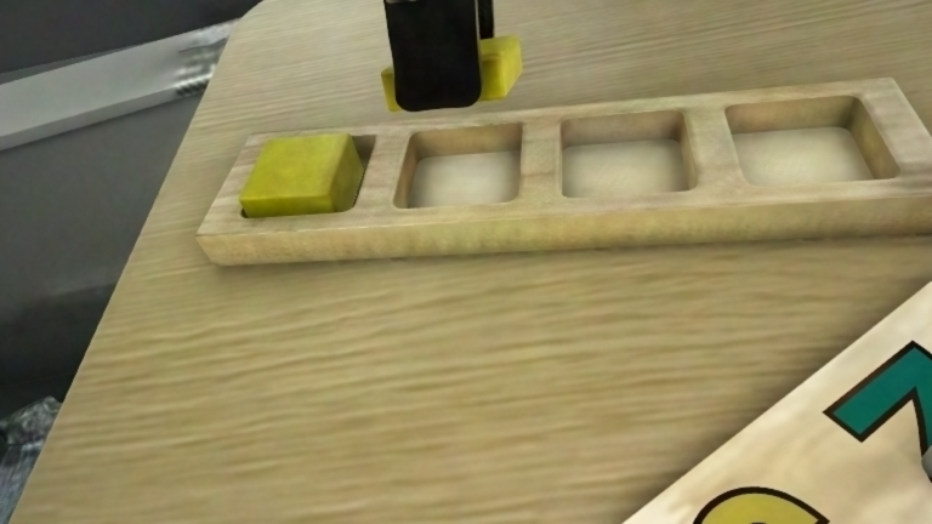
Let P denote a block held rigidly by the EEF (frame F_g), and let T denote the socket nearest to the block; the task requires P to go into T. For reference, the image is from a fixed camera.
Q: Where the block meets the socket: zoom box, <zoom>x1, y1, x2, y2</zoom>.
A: <zoom>300, 40, 580, 320</zoom>
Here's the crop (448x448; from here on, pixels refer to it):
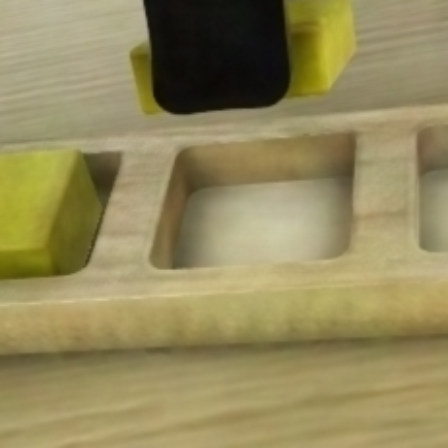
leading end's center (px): [255, 82]
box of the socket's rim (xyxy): [145, 130, 357, 270]
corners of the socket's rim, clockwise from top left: [177, 144], [357, 130], [349, 258], [145, 270]
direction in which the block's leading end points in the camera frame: [0.17, 0.88, 0.45]

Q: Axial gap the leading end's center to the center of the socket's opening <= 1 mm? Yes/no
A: no
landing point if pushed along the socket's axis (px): [280, 211]

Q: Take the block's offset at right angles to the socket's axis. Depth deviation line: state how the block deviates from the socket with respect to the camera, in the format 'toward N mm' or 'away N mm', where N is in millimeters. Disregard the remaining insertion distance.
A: toward 6.0 mm

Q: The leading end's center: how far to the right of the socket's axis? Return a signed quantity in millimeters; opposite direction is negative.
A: +4.1

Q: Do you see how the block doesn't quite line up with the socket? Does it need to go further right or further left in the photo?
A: It needs to go further left.

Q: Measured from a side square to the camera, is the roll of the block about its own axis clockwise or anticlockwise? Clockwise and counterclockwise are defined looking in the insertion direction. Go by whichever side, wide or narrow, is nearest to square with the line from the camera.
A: clockwise

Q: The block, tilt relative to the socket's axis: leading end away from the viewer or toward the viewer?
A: toward

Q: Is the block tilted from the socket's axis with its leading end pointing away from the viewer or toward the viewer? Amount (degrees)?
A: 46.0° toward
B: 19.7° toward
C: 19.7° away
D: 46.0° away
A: B

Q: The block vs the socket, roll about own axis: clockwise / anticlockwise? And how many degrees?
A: 4.1° clockwise
